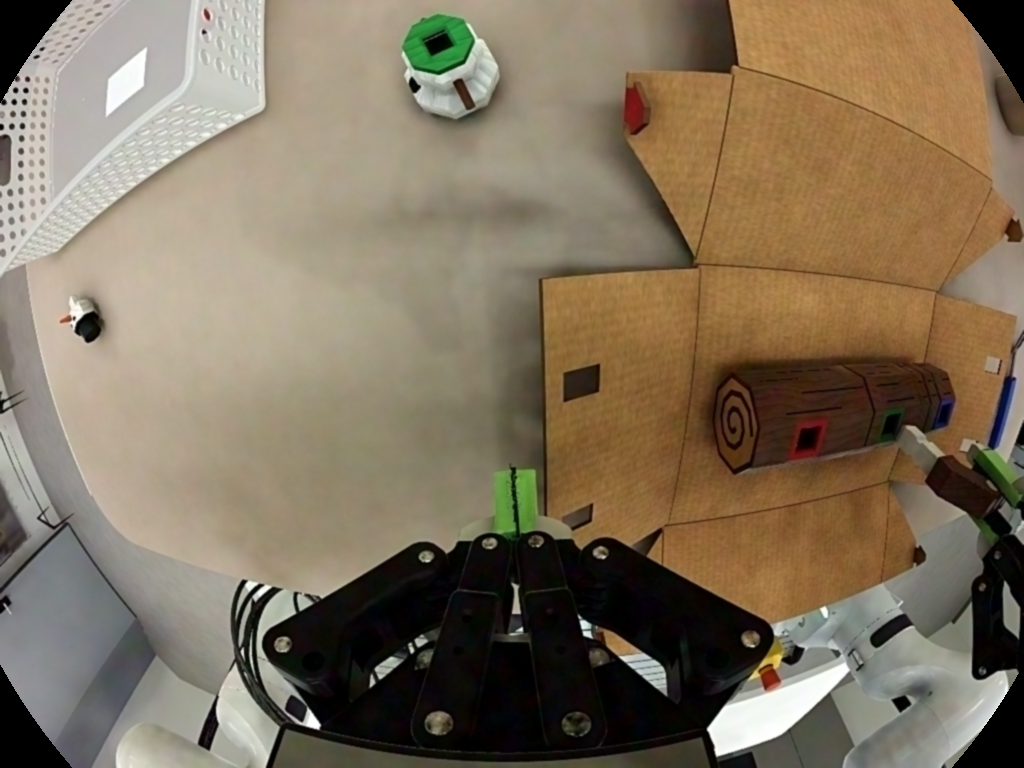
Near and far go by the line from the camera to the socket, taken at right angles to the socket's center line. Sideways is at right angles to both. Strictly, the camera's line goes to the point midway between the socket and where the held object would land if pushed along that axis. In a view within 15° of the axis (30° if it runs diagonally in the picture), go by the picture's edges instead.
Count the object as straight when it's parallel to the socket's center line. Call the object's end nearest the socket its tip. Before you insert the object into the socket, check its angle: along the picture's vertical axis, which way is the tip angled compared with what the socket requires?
Up
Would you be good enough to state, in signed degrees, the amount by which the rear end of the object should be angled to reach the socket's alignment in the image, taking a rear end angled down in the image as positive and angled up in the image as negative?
-7°
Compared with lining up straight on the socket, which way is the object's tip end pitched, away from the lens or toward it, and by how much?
Toward the lens, 3°
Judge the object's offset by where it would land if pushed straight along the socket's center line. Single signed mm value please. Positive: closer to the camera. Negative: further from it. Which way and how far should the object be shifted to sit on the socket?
4.0
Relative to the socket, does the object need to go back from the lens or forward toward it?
Forward toward the lens, 4.0 mm.
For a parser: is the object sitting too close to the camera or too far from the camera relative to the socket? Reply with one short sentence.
It is too far from the camera.
